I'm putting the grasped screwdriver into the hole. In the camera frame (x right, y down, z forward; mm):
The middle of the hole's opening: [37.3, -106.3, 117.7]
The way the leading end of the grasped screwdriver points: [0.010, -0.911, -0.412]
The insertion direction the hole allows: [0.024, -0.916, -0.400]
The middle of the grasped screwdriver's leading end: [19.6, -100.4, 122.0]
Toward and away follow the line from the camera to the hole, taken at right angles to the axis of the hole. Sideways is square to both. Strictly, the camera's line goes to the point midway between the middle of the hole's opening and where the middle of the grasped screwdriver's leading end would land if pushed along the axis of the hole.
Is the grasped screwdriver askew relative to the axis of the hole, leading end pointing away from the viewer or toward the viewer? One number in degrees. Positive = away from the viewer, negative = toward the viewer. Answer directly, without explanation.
-0.9

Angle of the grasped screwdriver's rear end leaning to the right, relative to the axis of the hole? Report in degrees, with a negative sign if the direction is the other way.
0.7

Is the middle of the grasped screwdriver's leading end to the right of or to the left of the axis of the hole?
left
